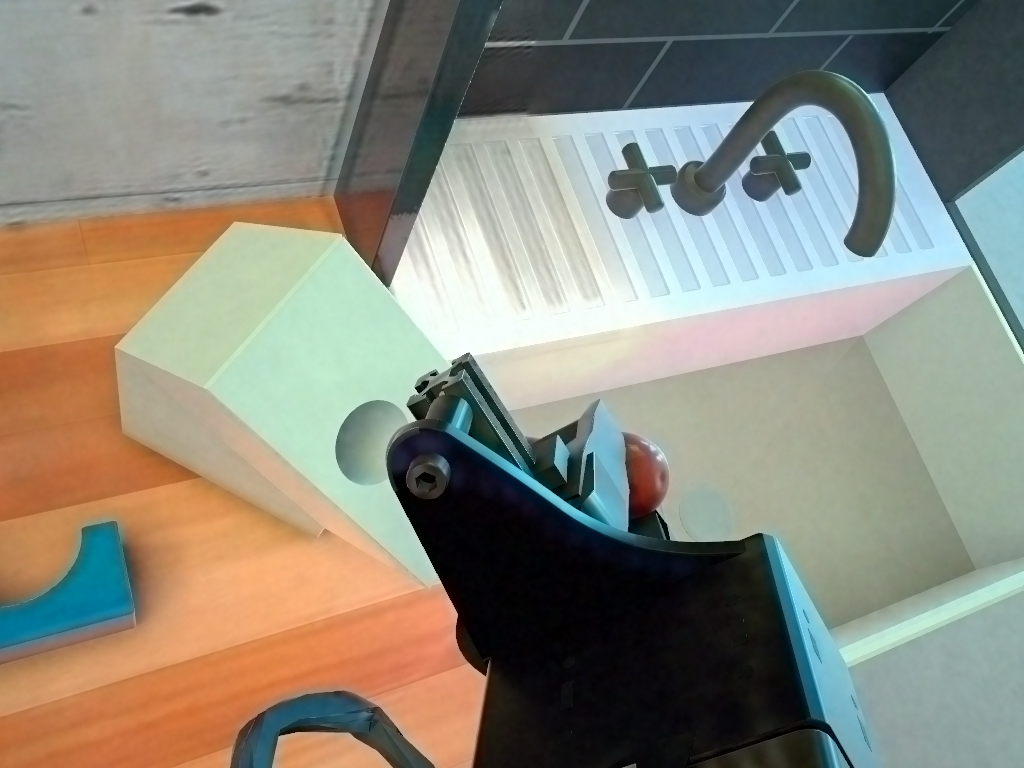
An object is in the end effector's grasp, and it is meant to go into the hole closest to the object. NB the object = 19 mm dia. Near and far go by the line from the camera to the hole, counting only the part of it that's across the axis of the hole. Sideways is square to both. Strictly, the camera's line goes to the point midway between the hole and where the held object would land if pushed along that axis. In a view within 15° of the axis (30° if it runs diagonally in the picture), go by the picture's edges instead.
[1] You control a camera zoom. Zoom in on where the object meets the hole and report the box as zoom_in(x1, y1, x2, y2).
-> zoom_in(320, 360, 490, 530)
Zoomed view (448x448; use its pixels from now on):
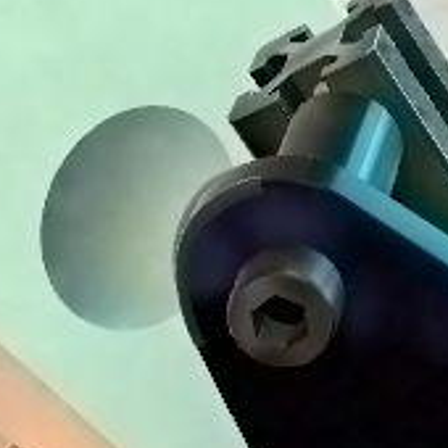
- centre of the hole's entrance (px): [142, 218]
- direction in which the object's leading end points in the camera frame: [-0.79, -0.02, 0.61]
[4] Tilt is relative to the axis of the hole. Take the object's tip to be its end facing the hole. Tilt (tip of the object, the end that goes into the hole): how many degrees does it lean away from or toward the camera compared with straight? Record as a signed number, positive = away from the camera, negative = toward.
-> -7°
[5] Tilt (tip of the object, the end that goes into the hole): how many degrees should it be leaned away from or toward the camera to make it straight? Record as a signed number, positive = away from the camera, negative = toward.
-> 7°
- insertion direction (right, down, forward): [-0.65, -0.18, 0.74]
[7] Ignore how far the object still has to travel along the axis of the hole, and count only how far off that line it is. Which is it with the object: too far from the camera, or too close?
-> Too close to the camera, 2.5 mm.
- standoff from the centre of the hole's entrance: 18.1 mm
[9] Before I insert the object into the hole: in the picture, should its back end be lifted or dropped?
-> Dropped
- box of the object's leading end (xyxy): [163, 167, 284, 338]
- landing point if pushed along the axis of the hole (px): [124, 209]
